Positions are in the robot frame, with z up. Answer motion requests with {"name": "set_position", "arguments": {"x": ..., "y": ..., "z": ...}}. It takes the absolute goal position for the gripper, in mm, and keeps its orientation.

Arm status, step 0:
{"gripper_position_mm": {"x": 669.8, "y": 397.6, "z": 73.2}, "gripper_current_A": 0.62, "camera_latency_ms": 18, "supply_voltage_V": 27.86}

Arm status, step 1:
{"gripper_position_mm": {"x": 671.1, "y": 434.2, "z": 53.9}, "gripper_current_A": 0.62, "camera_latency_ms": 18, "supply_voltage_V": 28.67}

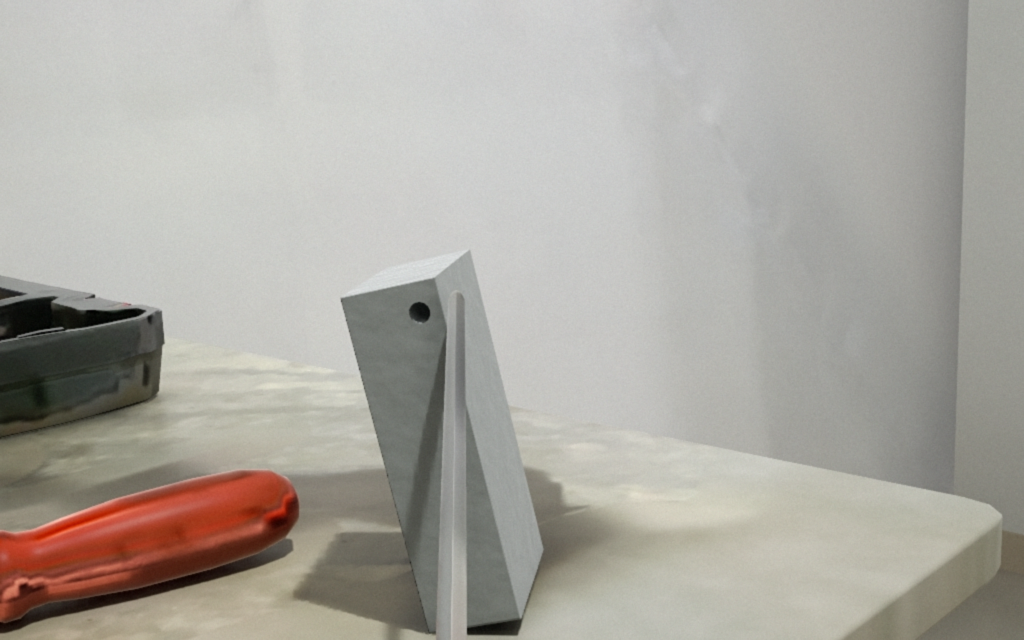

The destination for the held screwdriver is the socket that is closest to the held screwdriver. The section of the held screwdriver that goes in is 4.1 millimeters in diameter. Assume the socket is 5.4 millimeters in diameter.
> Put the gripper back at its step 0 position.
{"name": "set_position", "arguments": {"x": 669.8, "y": 397.6, "z": 73.2}}
